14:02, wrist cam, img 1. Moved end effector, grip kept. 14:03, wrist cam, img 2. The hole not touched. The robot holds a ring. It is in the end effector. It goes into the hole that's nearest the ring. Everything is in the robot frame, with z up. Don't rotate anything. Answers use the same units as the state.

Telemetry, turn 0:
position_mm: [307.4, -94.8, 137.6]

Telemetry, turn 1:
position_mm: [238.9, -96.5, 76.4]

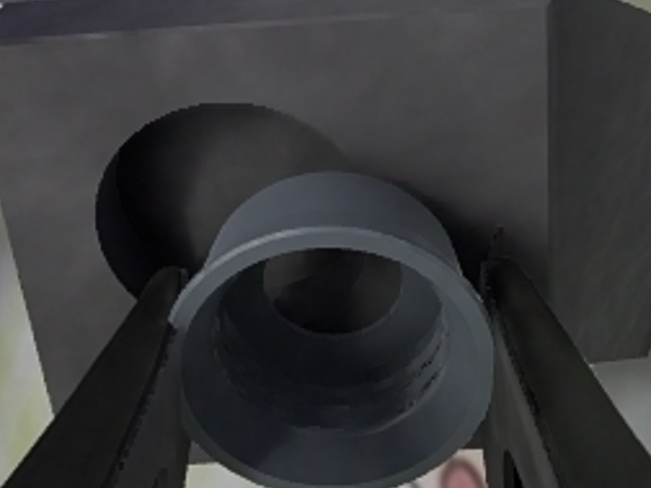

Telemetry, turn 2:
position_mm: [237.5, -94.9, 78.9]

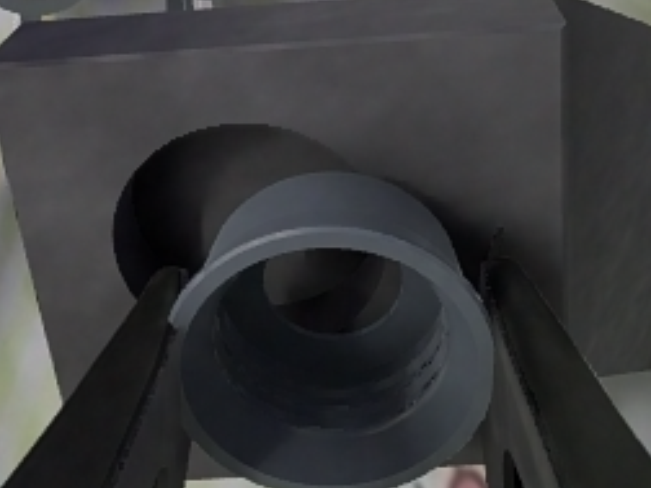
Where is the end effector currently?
[237.5, -94.9, 78.9]
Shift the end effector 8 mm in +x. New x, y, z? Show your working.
Now at [237.5, -94.9, 78.9]
Move by [8.0, 0.0, 0.0]
x: 237.5 + 8.0 = 245.5
y: -94.9 + 0.0 = -94.9
z: 78.9 + 0.0 = 78.9
So: [245.5, -94.9, 78.9]
